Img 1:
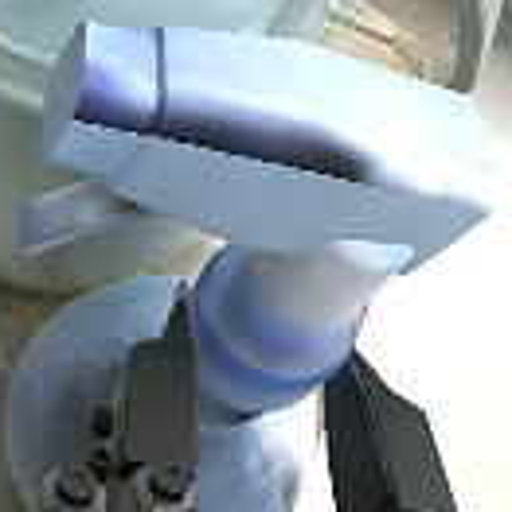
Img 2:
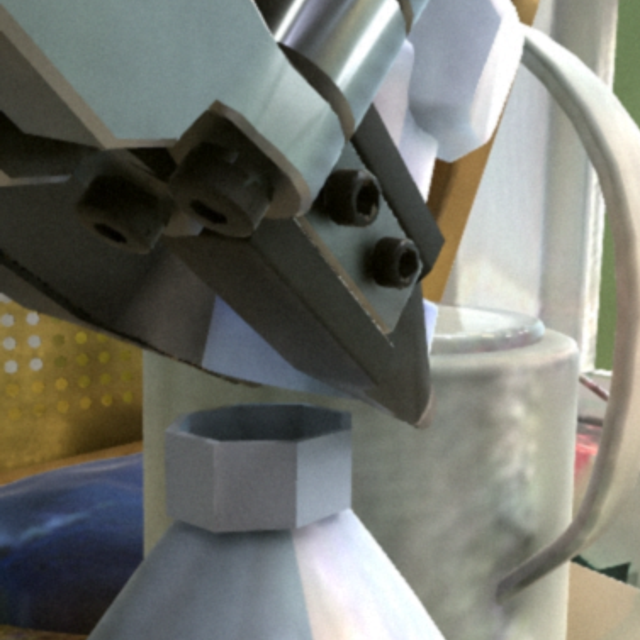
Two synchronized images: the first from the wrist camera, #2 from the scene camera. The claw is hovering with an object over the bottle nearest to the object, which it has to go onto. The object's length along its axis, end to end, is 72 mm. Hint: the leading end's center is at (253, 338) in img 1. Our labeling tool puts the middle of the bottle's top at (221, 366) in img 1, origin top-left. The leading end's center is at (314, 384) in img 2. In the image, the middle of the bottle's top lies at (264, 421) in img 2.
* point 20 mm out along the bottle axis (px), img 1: (244, 344)
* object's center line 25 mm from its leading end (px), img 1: (300, 282)
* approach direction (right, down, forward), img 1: [-0.32, 0.46, 0.83]
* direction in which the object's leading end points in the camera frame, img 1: [-0.40, 0.60, 0.69]
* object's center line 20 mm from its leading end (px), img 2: (341, 257)
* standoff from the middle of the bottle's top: 5 mm
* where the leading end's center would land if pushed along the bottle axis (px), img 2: (314, 417)
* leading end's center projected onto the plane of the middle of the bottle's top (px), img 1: (246, 344)
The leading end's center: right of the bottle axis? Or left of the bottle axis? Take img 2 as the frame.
right
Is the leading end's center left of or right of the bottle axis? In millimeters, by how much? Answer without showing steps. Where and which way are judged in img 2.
right, 7 mm
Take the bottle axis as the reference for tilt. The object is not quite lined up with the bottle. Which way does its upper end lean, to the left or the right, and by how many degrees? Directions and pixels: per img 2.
To the right, 11°
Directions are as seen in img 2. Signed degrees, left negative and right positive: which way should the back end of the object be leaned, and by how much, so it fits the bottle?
-11°
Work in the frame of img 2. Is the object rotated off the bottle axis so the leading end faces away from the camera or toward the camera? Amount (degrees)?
toward, 6°
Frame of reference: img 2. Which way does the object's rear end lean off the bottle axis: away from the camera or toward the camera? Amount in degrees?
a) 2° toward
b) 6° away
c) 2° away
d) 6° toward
b
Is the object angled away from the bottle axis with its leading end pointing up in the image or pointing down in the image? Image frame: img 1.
down
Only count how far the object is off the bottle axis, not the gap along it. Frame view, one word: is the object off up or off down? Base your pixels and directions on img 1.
up
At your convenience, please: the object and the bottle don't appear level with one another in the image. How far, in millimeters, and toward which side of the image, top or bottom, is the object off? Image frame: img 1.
Toward the top, 5 mm
